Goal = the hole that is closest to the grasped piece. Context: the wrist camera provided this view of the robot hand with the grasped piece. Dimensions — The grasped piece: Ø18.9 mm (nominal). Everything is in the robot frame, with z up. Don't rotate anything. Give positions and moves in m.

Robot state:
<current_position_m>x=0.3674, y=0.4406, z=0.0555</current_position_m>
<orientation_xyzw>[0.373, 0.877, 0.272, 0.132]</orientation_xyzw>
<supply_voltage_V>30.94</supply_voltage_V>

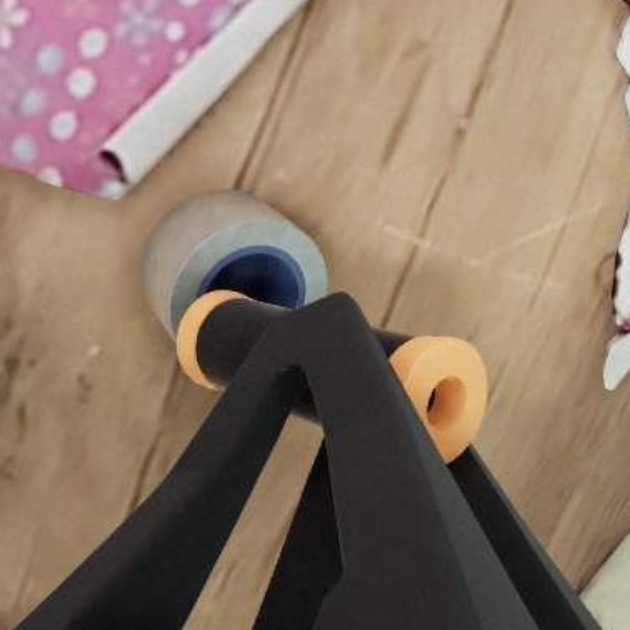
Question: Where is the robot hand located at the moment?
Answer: x=0.3674, y=0.4406, z=0.0555
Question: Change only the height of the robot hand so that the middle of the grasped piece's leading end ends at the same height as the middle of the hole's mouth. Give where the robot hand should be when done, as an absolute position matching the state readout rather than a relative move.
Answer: x=0.3674, y=0.4406, z=0.0487
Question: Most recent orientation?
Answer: [0.373, 0.877, 0.272, 0.132]
